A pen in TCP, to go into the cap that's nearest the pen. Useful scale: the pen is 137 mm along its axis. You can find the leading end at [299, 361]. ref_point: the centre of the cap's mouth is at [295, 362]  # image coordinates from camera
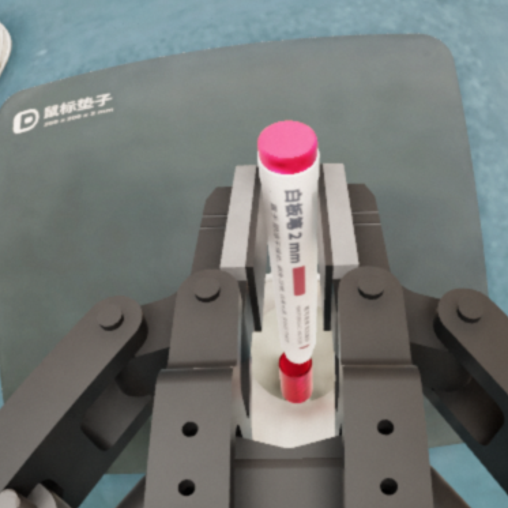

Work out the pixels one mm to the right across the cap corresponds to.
2.2

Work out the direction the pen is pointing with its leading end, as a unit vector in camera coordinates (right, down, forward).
[0.02, 0.43, 0.90]

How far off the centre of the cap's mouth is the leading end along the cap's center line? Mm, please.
4.1 mm

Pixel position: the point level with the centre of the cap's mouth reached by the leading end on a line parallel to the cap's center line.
[299, 365]

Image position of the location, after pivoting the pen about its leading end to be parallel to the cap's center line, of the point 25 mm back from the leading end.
[298, 332]

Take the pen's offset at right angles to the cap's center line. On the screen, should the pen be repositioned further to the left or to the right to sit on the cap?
It should be repositioned further to the left.

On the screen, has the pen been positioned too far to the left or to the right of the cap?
It has been positioned too far to the right.

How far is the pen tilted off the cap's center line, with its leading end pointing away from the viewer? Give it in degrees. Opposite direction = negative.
7

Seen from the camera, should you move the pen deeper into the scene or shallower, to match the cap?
Deeper

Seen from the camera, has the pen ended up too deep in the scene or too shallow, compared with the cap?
Too shallow

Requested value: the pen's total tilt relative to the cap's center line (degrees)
7
